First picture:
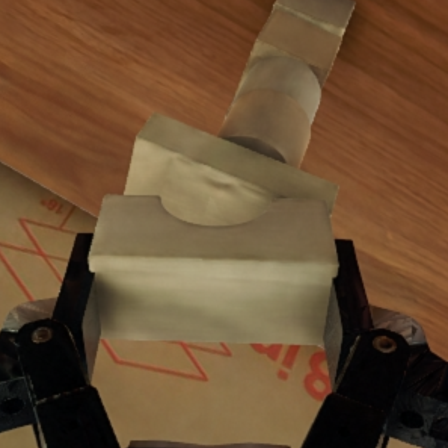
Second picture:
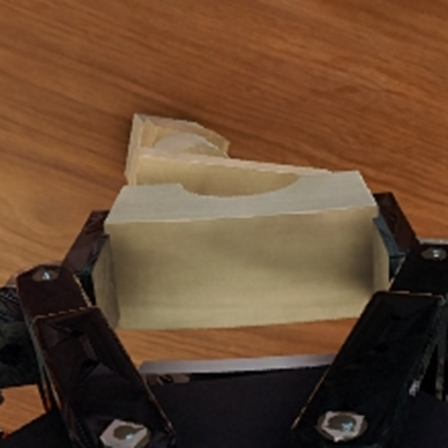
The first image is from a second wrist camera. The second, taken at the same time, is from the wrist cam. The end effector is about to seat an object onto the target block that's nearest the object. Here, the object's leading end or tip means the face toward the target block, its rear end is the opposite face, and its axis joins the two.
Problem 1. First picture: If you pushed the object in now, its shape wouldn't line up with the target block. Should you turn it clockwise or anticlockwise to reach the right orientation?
Turn it clockwise.
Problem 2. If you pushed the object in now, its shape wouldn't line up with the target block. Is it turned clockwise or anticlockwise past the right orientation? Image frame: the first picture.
It's turned anticlockwise past it.
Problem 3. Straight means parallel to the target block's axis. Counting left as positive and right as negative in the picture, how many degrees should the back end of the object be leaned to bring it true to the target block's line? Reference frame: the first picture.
14°
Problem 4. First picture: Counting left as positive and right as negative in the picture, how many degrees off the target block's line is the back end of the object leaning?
-14°
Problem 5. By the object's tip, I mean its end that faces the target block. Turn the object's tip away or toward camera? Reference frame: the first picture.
toward
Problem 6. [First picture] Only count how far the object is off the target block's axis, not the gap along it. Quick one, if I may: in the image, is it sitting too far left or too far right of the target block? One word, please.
right
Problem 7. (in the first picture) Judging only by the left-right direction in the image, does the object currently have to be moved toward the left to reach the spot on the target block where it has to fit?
Yes
